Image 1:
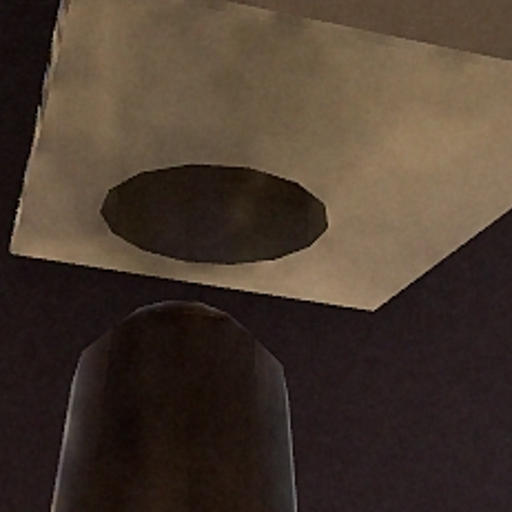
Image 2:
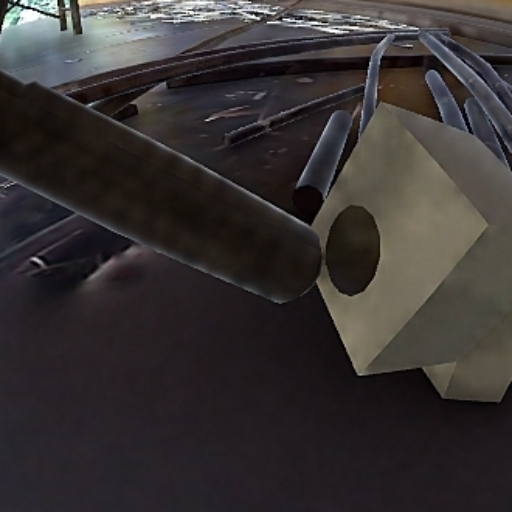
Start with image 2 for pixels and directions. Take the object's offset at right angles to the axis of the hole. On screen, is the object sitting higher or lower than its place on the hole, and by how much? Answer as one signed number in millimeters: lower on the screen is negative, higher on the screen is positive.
-7.7 mm

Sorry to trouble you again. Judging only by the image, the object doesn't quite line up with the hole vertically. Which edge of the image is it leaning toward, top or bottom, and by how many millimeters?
Bottom, 7.7 mm

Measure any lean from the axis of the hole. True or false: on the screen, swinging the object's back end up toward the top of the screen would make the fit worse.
True

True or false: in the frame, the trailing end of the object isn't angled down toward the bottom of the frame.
True

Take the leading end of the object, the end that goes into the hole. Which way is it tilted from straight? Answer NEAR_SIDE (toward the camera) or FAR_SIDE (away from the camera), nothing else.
FAR_SIDE

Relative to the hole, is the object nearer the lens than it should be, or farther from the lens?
Farther

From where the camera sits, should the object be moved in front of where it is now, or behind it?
in front

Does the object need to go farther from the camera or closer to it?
Closer to the camera, by 8.7 mm.
